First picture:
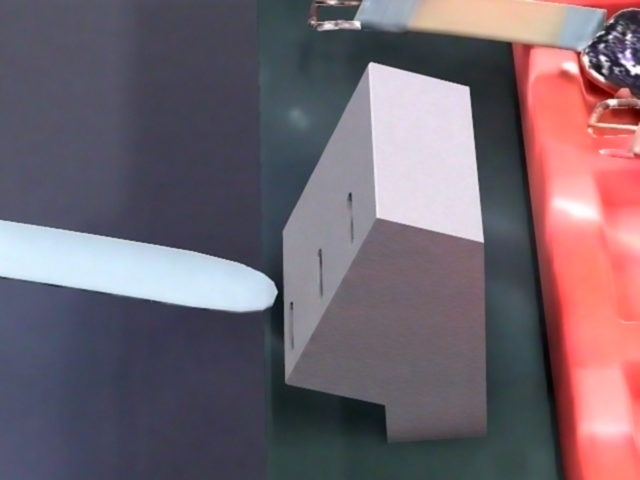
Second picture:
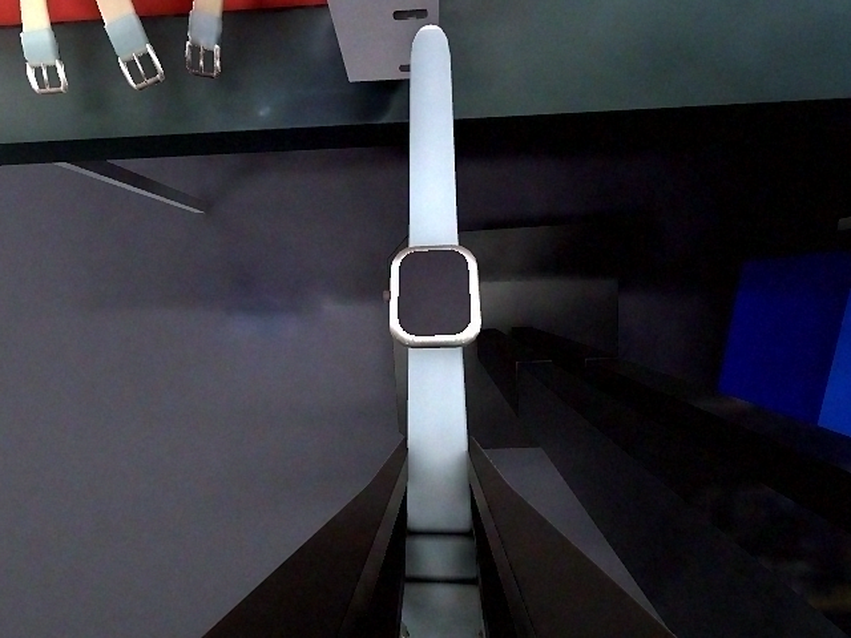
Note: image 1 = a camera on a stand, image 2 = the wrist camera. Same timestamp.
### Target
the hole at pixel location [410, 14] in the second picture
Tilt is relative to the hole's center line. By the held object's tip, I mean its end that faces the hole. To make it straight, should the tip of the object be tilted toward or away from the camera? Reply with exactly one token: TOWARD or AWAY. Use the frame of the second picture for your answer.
AWAY

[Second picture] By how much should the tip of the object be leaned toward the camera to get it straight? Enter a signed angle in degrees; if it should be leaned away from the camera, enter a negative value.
-4°

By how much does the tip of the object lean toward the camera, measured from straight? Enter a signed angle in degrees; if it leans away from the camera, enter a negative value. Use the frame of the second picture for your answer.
4°

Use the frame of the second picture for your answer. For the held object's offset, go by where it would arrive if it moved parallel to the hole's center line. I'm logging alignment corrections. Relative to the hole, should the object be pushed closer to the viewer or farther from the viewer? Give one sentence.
It should be pushed farther from the viewer.

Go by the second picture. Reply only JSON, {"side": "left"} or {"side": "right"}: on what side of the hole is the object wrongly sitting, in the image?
{"side": "right"}

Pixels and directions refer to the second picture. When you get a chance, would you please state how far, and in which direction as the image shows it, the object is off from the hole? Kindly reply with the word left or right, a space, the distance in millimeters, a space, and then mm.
right 11 mm
